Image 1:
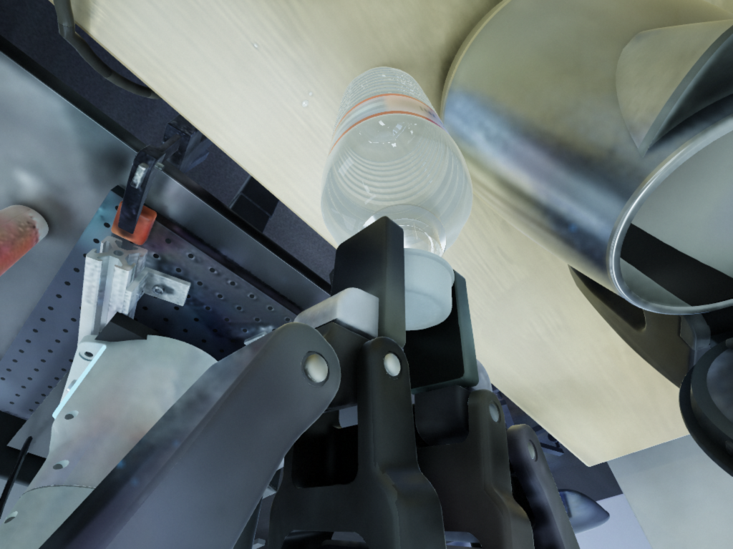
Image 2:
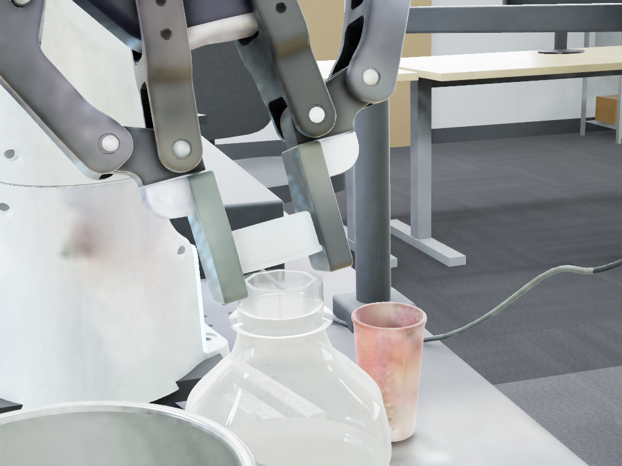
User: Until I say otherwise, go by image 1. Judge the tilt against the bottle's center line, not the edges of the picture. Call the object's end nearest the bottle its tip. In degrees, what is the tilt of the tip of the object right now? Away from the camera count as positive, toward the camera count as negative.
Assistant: -17°

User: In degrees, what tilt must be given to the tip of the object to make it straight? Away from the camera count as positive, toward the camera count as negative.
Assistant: +17°

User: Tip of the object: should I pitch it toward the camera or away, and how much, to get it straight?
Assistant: Away, 17°

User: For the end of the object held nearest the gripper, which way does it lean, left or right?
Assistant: left

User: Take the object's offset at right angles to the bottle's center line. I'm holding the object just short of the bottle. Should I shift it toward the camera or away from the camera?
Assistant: I should shift it toward the camera.

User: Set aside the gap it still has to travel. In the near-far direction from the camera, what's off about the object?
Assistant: It's too far from the camera.

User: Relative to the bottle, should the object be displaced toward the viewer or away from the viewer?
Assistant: Toward the viewer
